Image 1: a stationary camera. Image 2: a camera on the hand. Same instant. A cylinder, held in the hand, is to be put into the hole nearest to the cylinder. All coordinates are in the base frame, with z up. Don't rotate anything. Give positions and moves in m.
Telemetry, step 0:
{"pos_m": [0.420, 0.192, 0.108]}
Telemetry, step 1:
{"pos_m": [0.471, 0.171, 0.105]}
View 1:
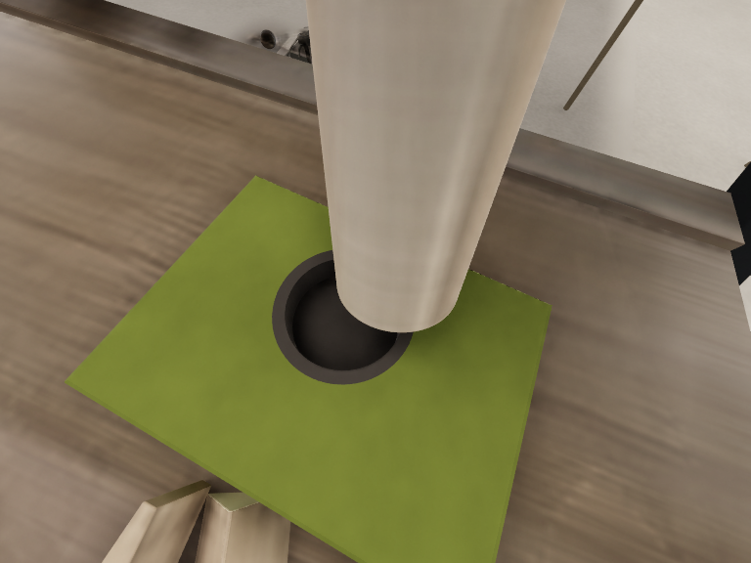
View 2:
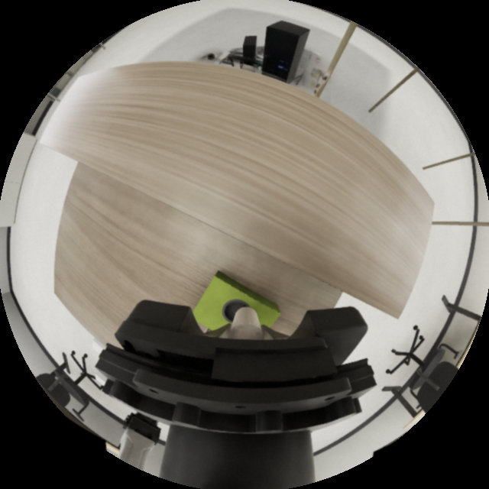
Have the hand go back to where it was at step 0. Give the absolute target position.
[0.420, 0.192, 0.108]
